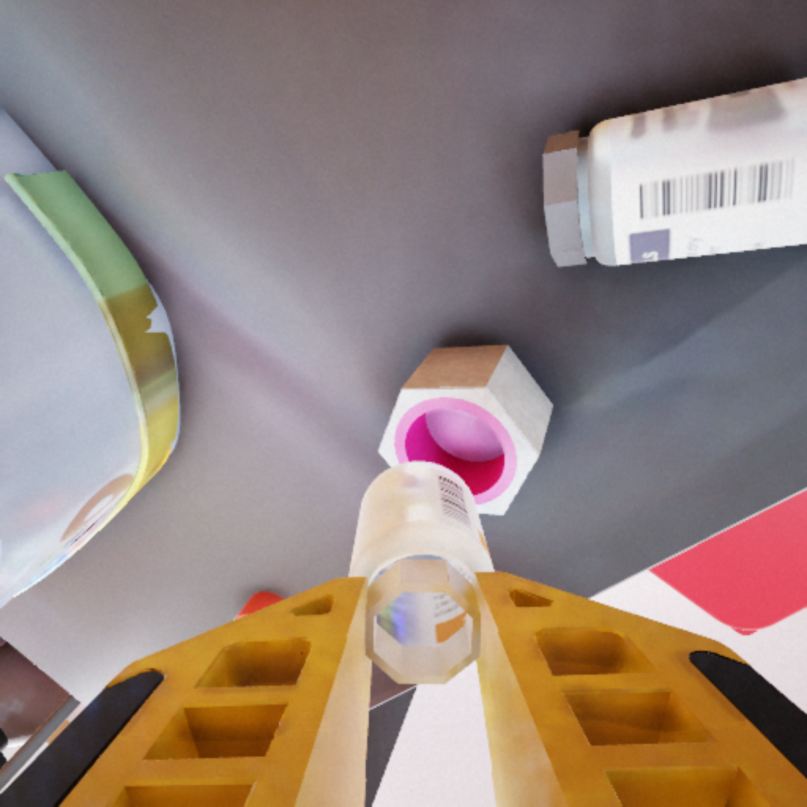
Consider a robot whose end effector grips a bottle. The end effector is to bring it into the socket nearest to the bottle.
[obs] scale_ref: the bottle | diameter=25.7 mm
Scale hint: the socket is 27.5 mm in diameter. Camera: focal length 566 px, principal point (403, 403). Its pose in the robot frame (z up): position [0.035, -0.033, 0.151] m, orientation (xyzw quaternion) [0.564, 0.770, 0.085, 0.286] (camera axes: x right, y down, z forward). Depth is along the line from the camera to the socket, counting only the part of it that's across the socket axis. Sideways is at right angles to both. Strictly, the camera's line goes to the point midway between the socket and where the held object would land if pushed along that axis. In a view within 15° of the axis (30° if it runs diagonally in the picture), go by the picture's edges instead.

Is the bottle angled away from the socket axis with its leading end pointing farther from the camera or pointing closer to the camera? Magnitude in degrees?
farther, 21°
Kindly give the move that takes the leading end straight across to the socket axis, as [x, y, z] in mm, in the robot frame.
[2.5, 0.6, 0.0]
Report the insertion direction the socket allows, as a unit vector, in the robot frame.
[0.00, 0.00, -1.00]
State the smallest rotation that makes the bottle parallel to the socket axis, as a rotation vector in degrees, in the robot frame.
[16, 18, 0]
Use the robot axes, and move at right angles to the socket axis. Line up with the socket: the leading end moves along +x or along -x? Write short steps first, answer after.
Move right ≈ 1.0 mm, along [0.14, 0.99, 0.00]
Move farther from the camera ≈ 2.4 mm, along [0.99, -0.14, 0.00]
x: 1.0 × 0.14 + 2.4 × 0.99 = 2.5 mm
So: +x
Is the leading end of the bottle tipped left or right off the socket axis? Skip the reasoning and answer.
left
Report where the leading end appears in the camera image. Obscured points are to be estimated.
(418, 513)
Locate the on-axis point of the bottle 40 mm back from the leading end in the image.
(423, 627)
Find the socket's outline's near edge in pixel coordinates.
(473, 415)
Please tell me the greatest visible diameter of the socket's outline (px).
104 px
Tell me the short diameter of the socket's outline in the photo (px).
83 px
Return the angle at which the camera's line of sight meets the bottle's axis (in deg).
26°
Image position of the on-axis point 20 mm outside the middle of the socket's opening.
(430, 498)
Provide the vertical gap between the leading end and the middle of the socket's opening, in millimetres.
29.2 mm
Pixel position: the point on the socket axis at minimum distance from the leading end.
(418, 522)
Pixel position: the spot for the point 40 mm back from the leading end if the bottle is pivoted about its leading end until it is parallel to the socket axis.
(339, 661)
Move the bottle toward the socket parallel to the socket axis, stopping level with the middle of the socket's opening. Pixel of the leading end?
(453, 445)
